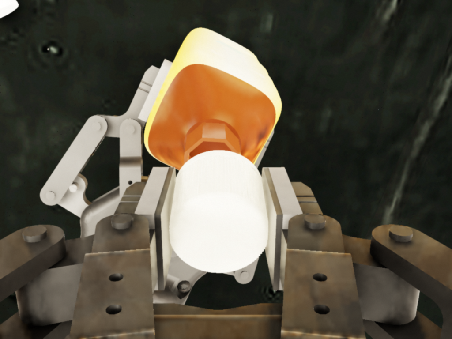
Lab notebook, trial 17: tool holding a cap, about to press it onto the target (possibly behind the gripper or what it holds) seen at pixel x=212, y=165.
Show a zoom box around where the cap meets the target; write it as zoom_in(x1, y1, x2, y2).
zoom_in(110, 90, 310, 290)
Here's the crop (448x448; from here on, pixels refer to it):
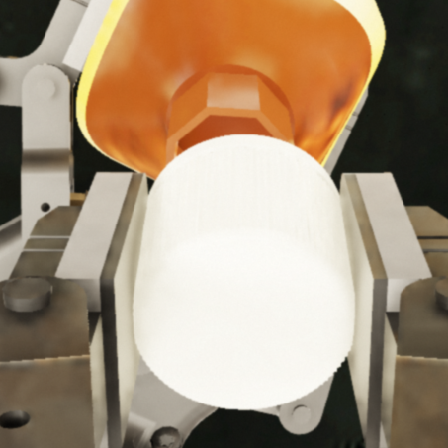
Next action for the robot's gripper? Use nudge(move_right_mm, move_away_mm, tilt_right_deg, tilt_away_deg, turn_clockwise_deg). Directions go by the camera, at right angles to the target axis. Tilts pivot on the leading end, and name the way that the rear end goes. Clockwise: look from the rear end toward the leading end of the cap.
nudge(-2.3, 2.3, 0, -9, 0)
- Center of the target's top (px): (228, 169)
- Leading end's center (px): (244, 221)
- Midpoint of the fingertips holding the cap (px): (244, 254)
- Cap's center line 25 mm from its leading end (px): (244, 326)
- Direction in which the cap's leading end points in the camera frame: [-0.02, -0.50, 0.87]
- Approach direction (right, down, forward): [-0.02, -0.36, 0.93]
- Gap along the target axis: 28.3 mm
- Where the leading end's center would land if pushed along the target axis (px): (242, 156)
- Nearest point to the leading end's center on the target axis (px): (228, 236)
